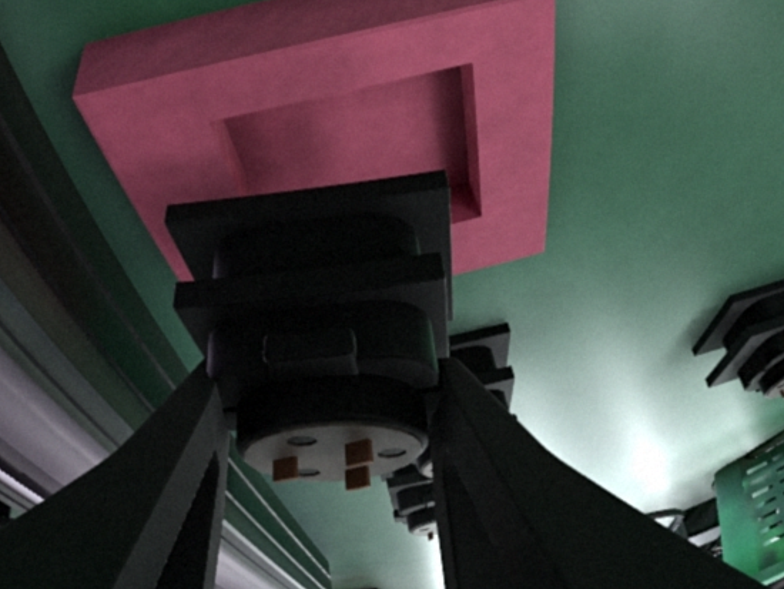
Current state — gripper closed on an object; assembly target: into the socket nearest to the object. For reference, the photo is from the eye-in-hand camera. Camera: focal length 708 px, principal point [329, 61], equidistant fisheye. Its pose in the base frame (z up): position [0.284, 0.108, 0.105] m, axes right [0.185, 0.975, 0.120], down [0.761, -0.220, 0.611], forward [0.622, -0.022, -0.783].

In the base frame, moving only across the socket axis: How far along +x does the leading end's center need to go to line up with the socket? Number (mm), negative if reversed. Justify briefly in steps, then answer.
Move right ≈ 9.3 mm, along [0.07, 1.00, 0.00]
Move farther from the camera ≈ -1.9 mm, along [1.00, -0.07, 0.00]
x: 9.3 × 0.07 + -1.9 × 1.0 = -1.2 mm
Answer: -1.2

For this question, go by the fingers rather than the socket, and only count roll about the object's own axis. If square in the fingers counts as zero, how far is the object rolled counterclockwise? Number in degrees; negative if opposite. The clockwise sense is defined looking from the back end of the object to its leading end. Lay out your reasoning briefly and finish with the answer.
Across its leading end, its midline runs from [201, 275] to [449, 245]
Square in the fingers, that would run from [197, 264] to [447, 257]
So it's rolled about 9° counterclockwise
Answer: 9

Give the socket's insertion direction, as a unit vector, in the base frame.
[0.00, 0.00, -1.00]

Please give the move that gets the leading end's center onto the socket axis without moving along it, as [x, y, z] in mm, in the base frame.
[-1.3, 9.4, 0.0]

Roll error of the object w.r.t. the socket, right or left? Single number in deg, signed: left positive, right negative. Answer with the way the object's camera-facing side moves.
-2

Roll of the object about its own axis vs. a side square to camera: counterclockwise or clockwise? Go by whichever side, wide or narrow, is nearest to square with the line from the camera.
Counterclockwise

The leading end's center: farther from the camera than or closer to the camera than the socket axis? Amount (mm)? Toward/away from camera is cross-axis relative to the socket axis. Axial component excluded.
1.9 mm farther

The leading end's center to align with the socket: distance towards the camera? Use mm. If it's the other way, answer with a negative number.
1.9

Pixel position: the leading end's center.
[323, 262]

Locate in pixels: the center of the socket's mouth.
[360, 175]

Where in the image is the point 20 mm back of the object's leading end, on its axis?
[328, 364]

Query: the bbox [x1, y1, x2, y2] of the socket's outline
[208, 62, 481, 263]

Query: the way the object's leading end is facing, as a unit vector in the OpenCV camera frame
[-0.05, -0.63, 0.78]

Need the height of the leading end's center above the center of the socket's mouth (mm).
17.0

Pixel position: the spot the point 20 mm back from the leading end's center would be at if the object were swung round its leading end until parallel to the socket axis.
[338, 363]

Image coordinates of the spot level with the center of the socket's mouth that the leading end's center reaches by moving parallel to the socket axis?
[313, 190]
